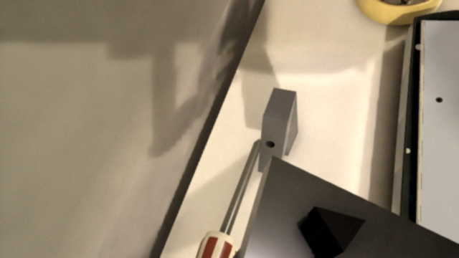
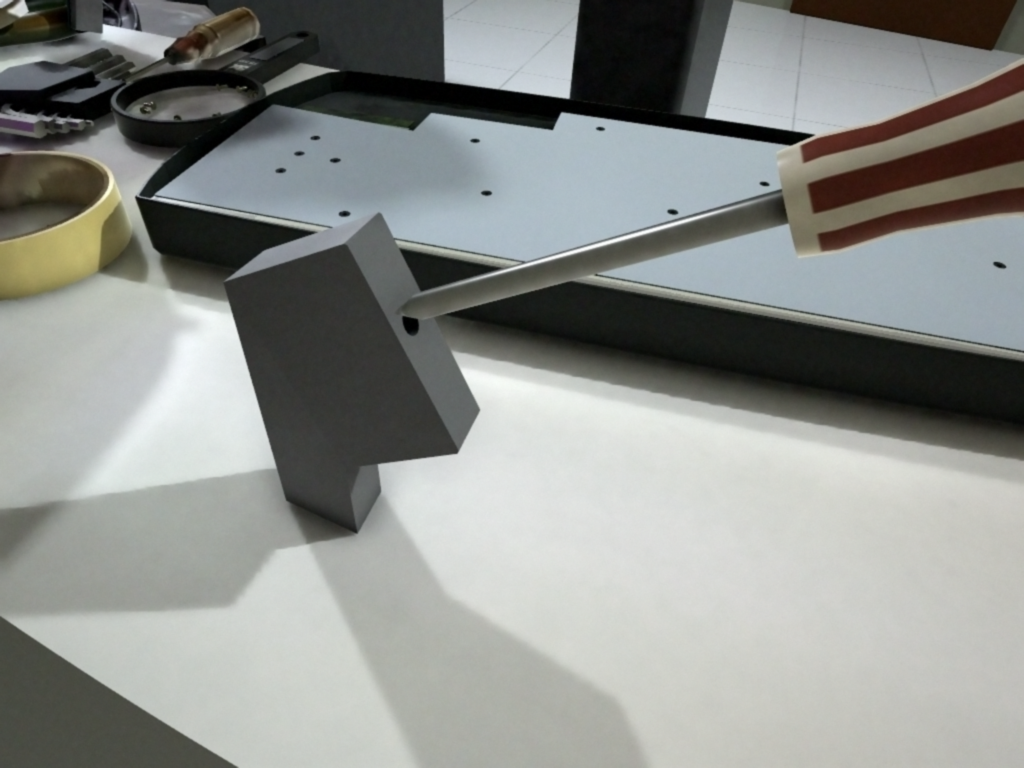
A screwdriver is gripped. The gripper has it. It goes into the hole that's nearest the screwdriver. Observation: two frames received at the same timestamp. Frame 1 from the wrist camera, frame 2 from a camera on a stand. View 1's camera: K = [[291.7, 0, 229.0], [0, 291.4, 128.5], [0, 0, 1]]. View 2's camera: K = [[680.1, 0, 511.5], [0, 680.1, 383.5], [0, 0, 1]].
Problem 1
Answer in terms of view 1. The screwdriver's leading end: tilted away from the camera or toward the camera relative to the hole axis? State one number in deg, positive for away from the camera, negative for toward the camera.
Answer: 1
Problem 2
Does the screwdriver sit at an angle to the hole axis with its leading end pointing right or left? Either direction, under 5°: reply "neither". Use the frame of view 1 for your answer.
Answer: neither
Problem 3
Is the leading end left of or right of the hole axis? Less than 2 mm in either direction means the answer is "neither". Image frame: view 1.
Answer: Left
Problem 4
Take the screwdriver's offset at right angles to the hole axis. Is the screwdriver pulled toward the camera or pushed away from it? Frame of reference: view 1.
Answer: pulled
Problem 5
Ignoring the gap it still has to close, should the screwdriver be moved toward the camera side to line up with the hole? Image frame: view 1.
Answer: No
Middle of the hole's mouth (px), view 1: (270, 144)
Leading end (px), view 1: (260, 137)
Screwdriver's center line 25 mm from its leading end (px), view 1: (250, 163)
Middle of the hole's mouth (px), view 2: (410, 322)
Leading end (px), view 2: (392, 313)
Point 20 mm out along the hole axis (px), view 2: (488, 304)
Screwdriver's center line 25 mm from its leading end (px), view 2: (494, 286)
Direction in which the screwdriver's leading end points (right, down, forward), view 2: [-0.87, 0.17, 0.46]
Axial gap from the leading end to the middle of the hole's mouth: 2.0 mm
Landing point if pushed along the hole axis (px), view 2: (385, 315)
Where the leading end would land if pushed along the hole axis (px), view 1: (260, 135)
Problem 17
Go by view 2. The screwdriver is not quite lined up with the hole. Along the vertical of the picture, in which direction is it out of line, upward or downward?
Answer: Upward
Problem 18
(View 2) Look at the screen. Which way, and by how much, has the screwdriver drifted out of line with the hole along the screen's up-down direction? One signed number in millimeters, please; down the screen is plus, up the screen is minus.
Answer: -2.7 mm
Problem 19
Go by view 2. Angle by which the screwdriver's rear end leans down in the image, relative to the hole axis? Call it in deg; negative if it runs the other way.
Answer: -1
